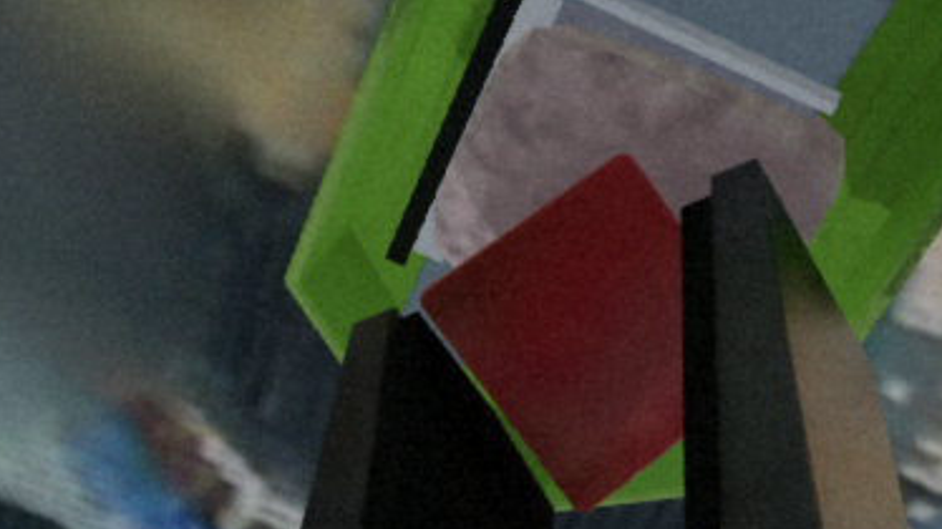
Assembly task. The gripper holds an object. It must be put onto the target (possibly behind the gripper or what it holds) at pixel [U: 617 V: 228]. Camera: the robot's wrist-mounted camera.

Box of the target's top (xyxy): [421, 42, 836, 390]
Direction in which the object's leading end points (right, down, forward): [0.10, -0.40, 0.91]
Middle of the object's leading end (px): [604, 333]
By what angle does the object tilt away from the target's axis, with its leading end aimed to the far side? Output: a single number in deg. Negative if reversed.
29
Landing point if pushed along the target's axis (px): [640, 235]
